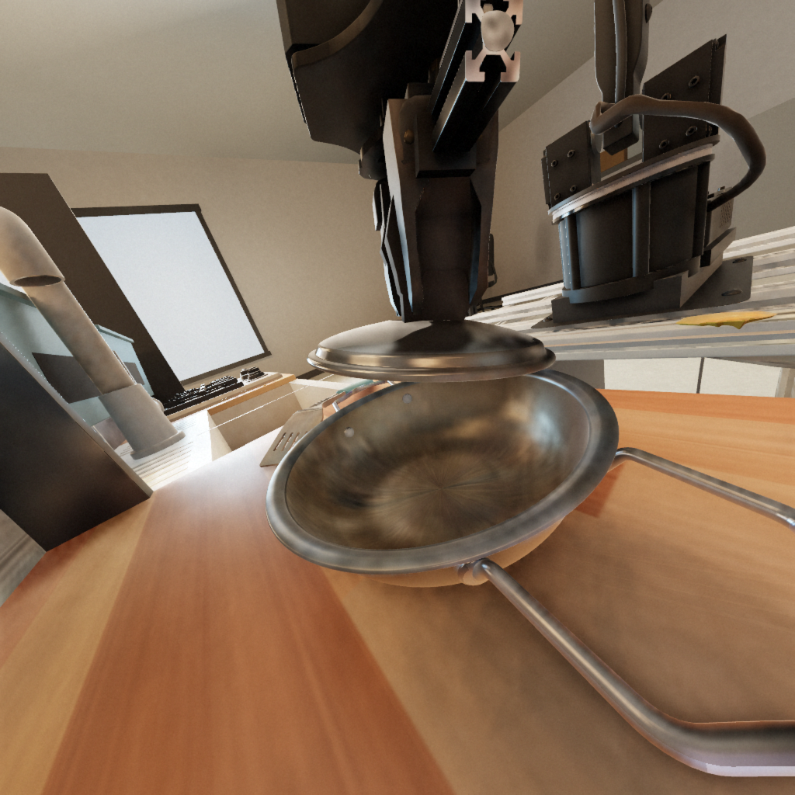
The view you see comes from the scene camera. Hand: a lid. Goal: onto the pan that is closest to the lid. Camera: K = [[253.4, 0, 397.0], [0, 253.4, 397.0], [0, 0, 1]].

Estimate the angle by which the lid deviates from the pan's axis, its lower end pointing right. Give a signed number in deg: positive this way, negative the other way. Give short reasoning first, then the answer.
Lower end at (425, 354)
10 mm back along its center line: (425, 328)
If it were straight, that would be at (418, 330)
The difference has a component of 7.2 px right
At about 2.57 px/mm, that's 7.2 / 2.57 = 2.8 mm
Its back end leans asin(2.8 / 10) = 16° that way, so its lower end points left
Final answer: -16
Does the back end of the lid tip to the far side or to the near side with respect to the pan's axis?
Far side
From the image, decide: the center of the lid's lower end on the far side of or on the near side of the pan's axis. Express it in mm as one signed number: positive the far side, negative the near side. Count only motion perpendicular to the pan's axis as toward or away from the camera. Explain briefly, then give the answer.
Lower end at (425, 354), pan at (419, 419)
Gap along the axis ≈ 13.7 mm
Pushed straight on, it lands at (433, 384)
Its miss has a component of 28.4 px to the far side
Scale that way ≈ 0.99 px/mm
Offset = 28.4 / 0.99 = 28.7 mm
Final answer: 28.7
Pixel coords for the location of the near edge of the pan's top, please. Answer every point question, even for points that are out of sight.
(444, 566)
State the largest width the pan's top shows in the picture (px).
362 px
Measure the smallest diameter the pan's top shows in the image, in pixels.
187 px
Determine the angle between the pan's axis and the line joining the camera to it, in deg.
65 degrees
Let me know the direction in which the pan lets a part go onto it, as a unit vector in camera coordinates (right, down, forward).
[0.30, 0.90, 0.33]
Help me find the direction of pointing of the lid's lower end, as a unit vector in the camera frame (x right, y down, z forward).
[0.02, 0.95, 0.31]
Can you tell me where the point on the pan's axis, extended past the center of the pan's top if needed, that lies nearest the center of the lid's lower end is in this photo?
(406, 380)
